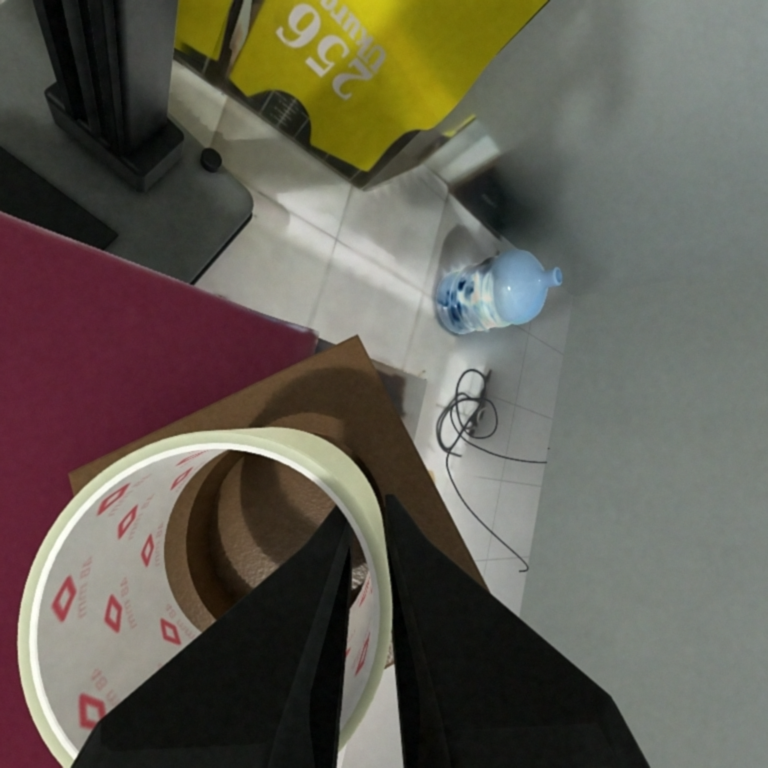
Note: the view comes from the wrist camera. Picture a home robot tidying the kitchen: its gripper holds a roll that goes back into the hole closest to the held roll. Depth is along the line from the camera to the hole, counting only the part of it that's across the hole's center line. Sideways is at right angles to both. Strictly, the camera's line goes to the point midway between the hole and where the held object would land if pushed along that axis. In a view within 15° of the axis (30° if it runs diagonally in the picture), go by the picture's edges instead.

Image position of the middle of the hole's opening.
(285, 529)

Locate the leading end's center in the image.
(269, 542)

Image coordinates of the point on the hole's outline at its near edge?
(374, 478)

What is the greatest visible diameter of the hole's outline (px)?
221

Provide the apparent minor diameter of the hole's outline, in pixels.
198

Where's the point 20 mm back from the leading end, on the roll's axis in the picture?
(251, 565)

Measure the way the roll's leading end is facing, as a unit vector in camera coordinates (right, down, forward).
[-0.04, 0.11, 0.99]

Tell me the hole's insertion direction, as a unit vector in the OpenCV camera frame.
[0.04, 0.24, 0.97]

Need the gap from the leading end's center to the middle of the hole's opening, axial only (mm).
24.6

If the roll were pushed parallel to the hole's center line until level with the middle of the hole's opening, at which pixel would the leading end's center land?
(290, 530)

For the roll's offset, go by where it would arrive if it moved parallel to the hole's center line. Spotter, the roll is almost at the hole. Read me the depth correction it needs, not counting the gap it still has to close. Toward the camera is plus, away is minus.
-1.6 mm

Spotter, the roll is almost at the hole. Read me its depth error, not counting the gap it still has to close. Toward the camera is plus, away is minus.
+1.6 mm

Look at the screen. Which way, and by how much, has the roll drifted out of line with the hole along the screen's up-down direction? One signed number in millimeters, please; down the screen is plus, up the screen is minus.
+1.2 mm

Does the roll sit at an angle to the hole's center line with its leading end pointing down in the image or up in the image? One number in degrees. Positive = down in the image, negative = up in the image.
-9

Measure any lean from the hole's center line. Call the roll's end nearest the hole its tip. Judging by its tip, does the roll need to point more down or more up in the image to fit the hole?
down
